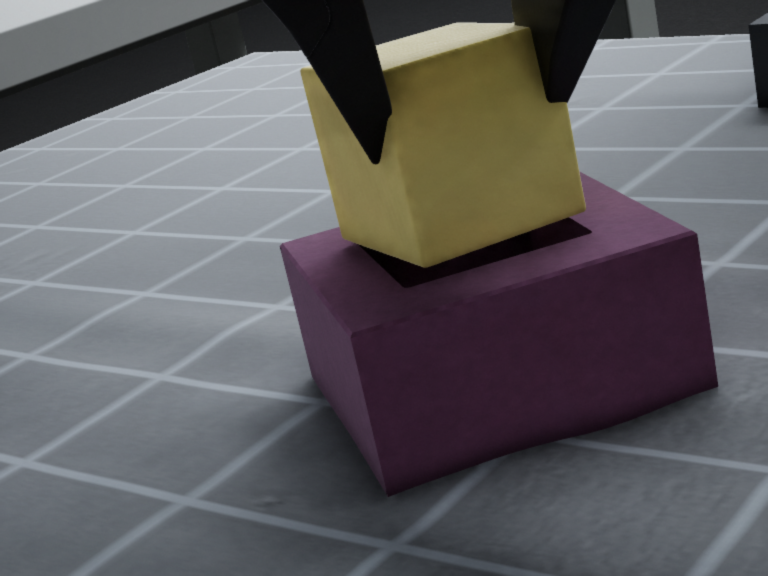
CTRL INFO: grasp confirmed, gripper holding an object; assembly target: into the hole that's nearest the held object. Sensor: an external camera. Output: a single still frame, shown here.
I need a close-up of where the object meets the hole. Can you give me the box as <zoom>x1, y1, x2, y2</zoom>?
<zoom>280, 30, 680, 430</zoom>
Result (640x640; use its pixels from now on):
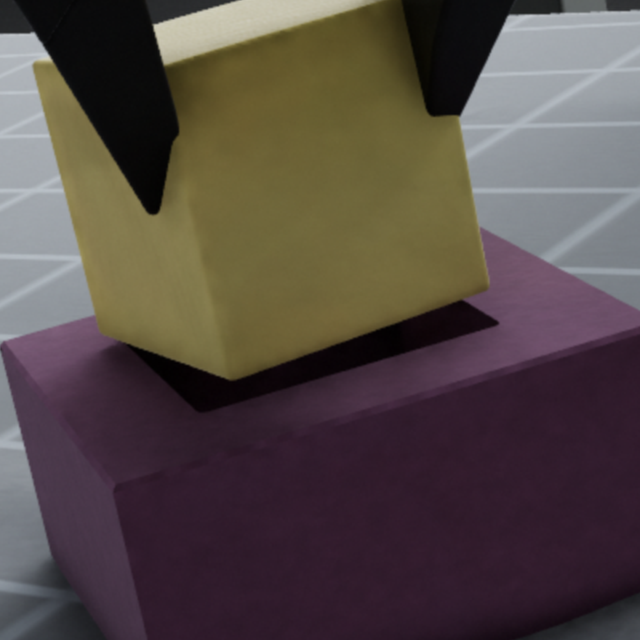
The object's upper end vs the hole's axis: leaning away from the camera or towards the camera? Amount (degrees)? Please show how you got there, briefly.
Bottom at (288, 313)
30 mm back along its center line: (236, 62)
If it were straight, that would be at (238, 64)
The difference has a component of 2.6 px away from the camera
At about 1.82 px/mm, that's 2.6 / 1.82 = 1.4 mm
Its upper end leans asin(1.4 / 30) = 3° that way, so its bottom points towards the camera
So: 3° away
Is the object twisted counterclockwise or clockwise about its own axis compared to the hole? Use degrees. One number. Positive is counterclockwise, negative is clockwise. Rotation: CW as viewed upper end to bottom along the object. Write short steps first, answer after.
Across its bottom, its midline runs from (158, 358) to (412, 270)
Matched to the hole, that would run from (149, 353) to (424, 274)
So it's rolled about 10° counterclockwise
So: 10
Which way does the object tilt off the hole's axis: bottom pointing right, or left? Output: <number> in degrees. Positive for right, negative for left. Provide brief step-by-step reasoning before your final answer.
Bottom at (288, 313)
30 mm back along its center line: (236, 62)
If it were straight, that would be at (238, 64)
The difference has a component of 2.3 px left
At about 8.91 px/mm, that's 2.3 / 8.91 = 0.3 mm
Its upper end leans asin(0.3 / 30) = 1° that way, so its bottom points right
So: 1
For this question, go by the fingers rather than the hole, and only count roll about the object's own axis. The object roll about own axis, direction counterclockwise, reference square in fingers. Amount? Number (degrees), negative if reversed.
12
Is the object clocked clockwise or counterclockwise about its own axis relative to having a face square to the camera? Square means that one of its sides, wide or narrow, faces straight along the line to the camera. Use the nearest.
Counterclockwise
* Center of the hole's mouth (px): (297, 327)
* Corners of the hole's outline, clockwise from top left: (112, 330), (384, 252), (502, 324), (195, 415)
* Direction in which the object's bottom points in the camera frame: [0.21, 0.93, 0.29]
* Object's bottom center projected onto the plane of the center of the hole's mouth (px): (291, 329)
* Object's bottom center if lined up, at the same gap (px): (293, 311)
